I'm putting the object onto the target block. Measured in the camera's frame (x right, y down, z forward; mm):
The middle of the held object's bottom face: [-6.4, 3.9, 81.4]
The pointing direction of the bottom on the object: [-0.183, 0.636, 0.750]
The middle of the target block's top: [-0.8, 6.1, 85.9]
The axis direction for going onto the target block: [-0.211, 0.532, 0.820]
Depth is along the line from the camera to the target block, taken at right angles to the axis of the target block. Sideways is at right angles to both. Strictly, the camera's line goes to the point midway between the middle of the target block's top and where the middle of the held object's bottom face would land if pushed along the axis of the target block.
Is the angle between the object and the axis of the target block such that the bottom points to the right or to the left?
Right

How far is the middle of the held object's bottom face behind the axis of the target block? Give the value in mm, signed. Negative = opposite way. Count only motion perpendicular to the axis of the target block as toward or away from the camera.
-2.3

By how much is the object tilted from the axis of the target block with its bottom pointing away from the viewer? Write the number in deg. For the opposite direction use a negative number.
-7

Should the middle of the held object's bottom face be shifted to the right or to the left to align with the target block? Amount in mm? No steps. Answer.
Right, 6.1 mm
